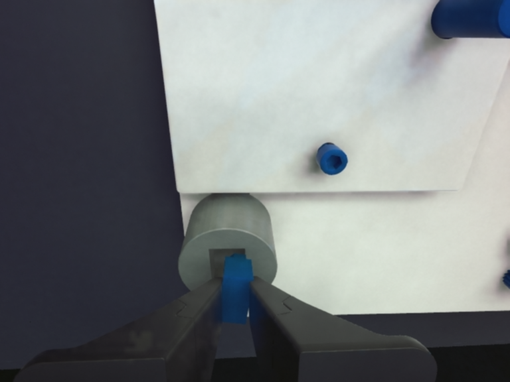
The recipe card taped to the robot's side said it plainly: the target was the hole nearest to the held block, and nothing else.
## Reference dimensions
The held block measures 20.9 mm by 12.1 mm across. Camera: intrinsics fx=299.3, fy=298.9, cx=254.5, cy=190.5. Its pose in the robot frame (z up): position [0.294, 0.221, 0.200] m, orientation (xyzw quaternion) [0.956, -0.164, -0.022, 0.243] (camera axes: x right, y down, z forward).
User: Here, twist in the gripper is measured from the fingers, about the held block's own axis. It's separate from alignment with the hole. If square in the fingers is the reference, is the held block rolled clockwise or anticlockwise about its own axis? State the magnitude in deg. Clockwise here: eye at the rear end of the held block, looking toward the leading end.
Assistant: Clockwise, 9°

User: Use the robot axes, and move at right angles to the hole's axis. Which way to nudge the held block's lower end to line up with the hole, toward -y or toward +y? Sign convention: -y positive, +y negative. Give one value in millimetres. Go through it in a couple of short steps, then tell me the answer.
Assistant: Move to the right ≈ -3.6 mm, along [0.92, -0.39, 0.00]
Move away from the viewer ≈ 2.7 mm, along [-0.39, -0.92, 0.00]
y: -3.6 × -0.39 + 2.7 × -0.92 = -1.1 mm
So: 1.1

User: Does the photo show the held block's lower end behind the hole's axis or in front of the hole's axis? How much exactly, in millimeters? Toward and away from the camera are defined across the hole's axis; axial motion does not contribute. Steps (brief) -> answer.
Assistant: Leading end at [235, 269], hole at [228, 269]
Gap along the axis ≈ 2.7 mm
Pushed straight in, it lands at [235, 265]
Its miss has a component of 4.1 px toward the viewer
Scale that way ≈ 1.53 px/mm
Offset = 4.1 / 1.53 = 2.7 mm
So: In front, 2.7 mm

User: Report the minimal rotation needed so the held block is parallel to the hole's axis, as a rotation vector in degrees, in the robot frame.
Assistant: [14, -6, 0]

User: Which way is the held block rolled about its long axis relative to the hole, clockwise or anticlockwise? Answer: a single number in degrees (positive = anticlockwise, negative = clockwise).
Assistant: -10

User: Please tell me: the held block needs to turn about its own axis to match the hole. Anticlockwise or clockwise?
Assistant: Anticlockwise

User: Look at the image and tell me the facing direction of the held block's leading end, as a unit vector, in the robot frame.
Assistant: [-0.11, -0.24, -0.97]

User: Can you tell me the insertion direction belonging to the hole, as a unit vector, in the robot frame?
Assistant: [0.00, 0.00, -1.00]

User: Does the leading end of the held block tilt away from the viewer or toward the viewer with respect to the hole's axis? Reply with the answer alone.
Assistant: Away
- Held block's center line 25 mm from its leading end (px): [235, 298]
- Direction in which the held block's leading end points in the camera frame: [-0.06, -0.23, 0.97]
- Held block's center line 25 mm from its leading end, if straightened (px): [234, 311]
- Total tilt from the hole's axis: 15°
